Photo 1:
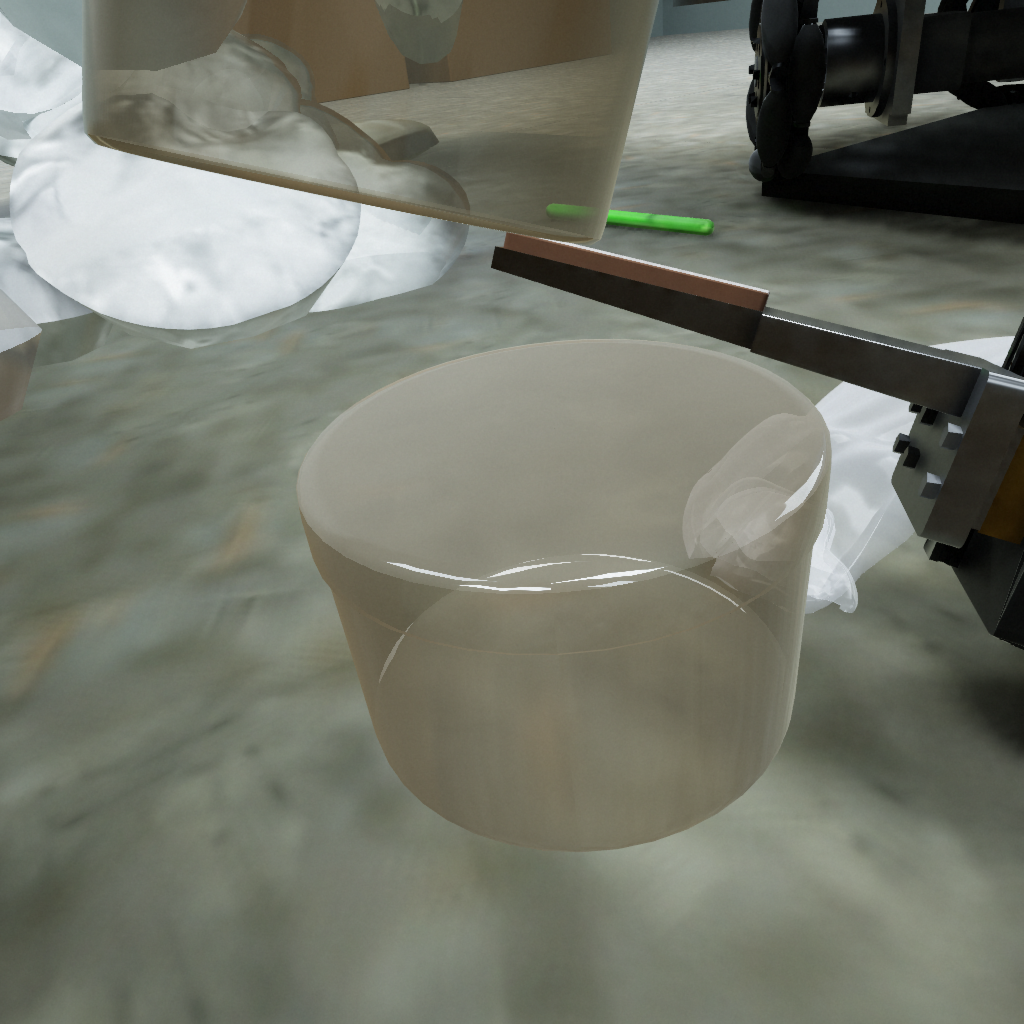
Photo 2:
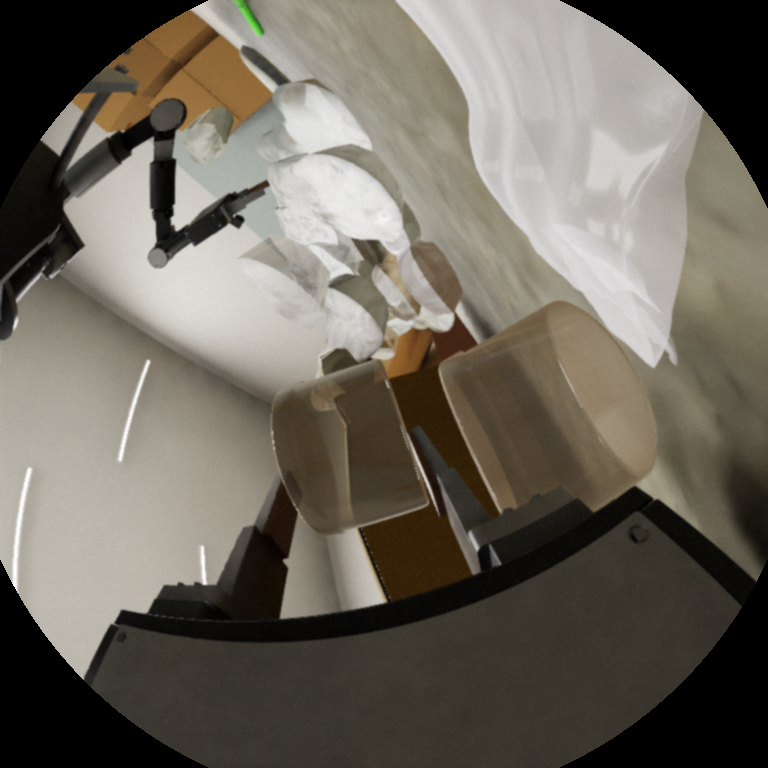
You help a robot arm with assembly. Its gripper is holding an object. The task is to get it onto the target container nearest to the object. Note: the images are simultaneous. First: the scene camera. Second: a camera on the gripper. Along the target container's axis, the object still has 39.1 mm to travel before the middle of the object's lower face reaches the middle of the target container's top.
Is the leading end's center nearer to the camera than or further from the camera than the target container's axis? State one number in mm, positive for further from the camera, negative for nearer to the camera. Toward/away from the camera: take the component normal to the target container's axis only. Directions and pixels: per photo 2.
26.0

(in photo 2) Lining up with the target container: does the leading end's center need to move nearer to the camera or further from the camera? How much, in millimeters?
Nearer, 26.0 mm

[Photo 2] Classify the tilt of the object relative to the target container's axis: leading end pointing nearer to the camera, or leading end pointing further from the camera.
Further

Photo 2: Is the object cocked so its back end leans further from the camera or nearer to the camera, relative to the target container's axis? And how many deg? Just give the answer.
Nearer, 20°

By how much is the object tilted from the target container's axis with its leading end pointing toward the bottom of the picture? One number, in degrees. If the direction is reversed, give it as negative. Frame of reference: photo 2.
7

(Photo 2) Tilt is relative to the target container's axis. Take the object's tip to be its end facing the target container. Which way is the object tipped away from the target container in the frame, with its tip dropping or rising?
dropping
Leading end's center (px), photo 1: (360, 197)
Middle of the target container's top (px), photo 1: (554, 428)
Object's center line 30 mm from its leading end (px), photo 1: (382, 14)
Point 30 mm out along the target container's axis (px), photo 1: (538, 262)
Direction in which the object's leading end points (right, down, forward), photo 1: [-0.19, 0.92, 0.34]
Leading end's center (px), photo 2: (405, 431)
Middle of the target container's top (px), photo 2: (487, 454)
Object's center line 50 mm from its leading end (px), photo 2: (325, 456)
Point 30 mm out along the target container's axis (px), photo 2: (431, 481)
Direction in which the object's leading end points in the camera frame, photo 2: [0.95, -0.32, -0.01]
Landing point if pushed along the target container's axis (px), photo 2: (464, 399)
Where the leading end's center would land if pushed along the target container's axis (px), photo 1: (399, 393)

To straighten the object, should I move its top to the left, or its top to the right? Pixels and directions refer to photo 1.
Top to the left
